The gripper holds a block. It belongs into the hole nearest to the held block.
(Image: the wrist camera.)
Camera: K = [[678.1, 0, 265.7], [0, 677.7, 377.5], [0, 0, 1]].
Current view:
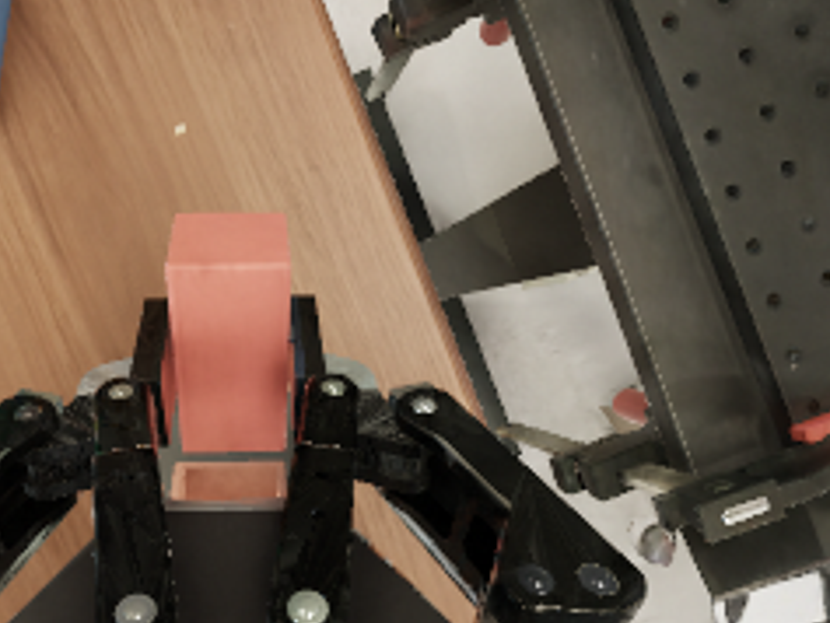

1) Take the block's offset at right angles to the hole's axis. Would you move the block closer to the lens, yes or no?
Yes
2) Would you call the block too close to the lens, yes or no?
No
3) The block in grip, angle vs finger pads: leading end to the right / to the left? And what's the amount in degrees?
0°
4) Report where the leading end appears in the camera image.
(234, 419)
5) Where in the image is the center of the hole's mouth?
(228, 503)
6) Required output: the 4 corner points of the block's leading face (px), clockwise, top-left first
(188, 389), (280, 387), (285, 452), (182, 454)
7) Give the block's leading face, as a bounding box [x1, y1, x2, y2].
[182, 387, 285, 454]
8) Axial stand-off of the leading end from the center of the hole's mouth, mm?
25.4 mm
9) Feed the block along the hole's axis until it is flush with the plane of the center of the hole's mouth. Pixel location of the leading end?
(236, 478)
